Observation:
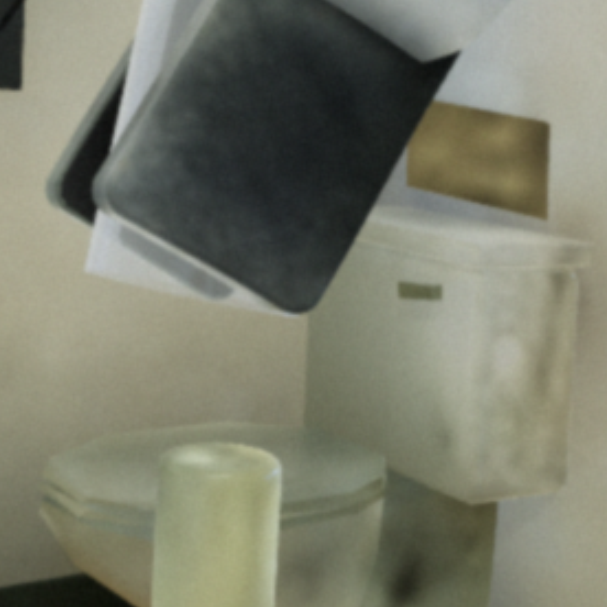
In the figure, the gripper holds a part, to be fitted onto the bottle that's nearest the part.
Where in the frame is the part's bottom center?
x=192, y=293
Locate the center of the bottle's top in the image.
x=220, y=456
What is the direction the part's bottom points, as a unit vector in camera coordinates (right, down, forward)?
[-0.22, 0.98, 0.01]
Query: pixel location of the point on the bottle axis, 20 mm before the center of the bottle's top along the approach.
x=232, y=254
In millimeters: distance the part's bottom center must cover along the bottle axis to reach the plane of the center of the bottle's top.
15.5 mm
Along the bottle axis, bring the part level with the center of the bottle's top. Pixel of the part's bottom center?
x=183, y=446
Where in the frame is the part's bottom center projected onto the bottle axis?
x=229, y=300
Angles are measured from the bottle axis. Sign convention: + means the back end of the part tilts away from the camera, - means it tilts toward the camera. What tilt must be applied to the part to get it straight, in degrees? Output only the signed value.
-7
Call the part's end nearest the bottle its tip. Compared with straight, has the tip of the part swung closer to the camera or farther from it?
closer
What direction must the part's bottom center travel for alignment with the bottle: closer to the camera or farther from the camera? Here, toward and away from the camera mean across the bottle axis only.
closer
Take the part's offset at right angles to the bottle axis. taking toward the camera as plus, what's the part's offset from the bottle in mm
-2.9 mm
